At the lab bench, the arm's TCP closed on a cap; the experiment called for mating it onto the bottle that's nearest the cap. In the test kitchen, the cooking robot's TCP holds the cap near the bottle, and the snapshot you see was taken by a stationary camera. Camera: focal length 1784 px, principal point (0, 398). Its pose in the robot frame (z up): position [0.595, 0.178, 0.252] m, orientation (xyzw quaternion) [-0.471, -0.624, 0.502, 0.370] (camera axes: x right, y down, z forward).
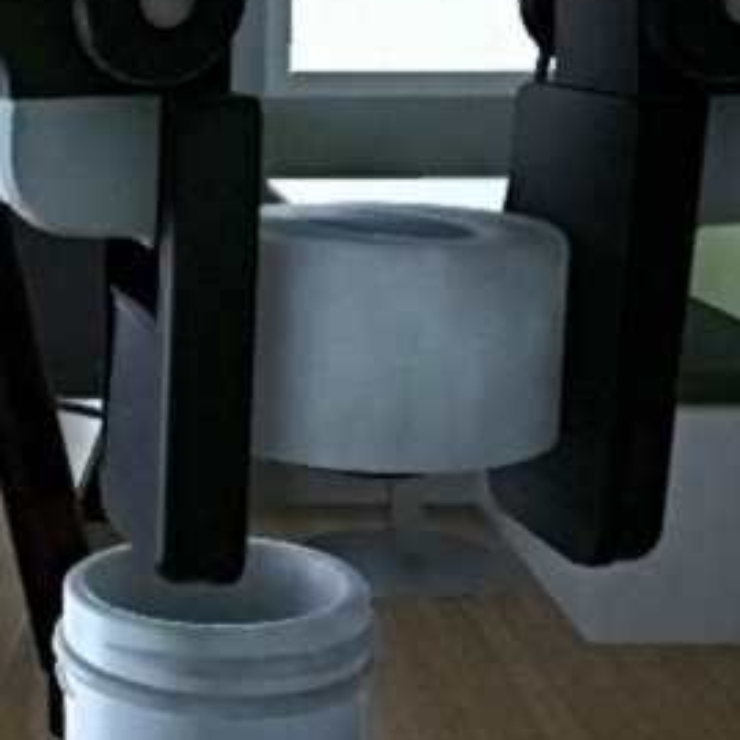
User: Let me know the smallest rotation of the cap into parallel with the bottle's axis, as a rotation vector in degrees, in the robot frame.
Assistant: [1, -1, 0]
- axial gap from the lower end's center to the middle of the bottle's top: 13.2 mm

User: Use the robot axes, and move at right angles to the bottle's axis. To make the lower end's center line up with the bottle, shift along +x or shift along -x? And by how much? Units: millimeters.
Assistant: 4.1 mm +x
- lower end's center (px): (370, 424)

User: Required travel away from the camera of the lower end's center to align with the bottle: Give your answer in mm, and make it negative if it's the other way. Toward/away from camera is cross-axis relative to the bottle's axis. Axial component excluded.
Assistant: -2.6
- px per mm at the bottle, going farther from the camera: 3.8

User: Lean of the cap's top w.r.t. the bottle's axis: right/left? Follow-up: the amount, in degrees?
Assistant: 0.7° right

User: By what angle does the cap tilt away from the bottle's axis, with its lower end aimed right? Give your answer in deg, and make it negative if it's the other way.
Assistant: -0.7
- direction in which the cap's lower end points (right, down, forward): [0.00, 0.97, 0.23]
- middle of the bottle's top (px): (215, 578)

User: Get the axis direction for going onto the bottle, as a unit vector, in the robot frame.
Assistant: [0.00, 0.00, -1.00]
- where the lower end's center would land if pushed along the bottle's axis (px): (364, 574)

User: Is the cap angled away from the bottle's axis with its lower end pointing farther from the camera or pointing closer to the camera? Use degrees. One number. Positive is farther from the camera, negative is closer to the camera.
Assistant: 0.7
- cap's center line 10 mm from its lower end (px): (376, 306)

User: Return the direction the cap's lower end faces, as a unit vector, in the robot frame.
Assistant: [-0.01, -0.01, -1.00]
